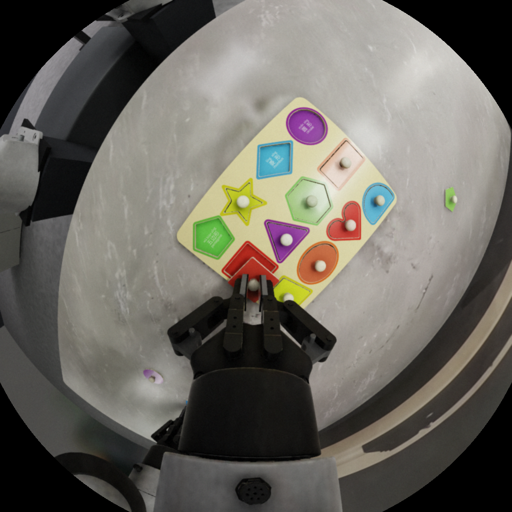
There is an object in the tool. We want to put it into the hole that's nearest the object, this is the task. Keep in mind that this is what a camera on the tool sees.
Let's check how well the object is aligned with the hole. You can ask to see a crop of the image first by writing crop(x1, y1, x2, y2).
crop(190, 240, 290, 340)
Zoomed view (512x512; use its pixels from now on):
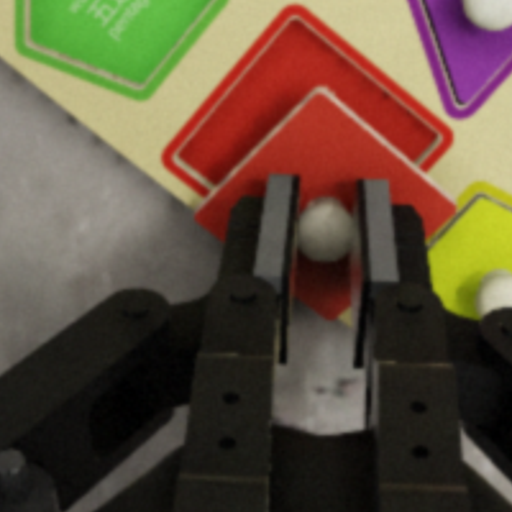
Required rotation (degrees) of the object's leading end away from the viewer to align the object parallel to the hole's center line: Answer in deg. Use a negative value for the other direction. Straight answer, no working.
+7
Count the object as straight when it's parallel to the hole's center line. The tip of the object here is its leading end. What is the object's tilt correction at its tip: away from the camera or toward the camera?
The tip needs 7° away from the camera.
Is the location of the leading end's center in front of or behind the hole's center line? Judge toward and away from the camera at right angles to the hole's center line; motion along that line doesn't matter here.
behind
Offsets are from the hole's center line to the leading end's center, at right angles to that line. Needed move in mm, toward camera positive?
11.5 mm
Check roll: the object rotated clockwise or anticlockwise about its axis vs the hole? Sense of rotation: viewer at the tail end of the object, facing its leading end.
clockwise
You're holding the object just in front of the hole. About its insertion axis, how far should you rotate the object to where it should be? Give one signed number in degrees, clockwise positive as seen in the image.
-2°
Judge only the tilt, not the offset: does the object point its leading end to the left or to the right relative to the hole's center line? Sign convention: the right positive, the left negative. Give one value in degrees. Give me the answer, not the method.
+1
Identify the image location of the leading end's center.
[325, 207]
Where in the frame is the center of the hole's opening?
[306, 148]
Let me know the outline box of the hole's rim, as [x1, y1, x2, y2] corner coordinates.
[171, 14, 443, 271]
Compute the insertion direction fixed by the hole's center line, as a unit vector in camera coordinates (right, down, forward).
[-0.01, -0.27, 0.96]
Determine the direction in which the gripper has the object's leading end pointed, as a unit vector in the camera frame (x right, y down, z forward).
[0.00, -0.39, 0.92]
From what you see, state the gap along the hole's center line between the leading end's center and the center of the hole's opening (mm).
6.0
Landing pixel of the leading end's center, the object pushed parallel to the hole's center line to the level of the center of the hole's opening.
[325, 196]
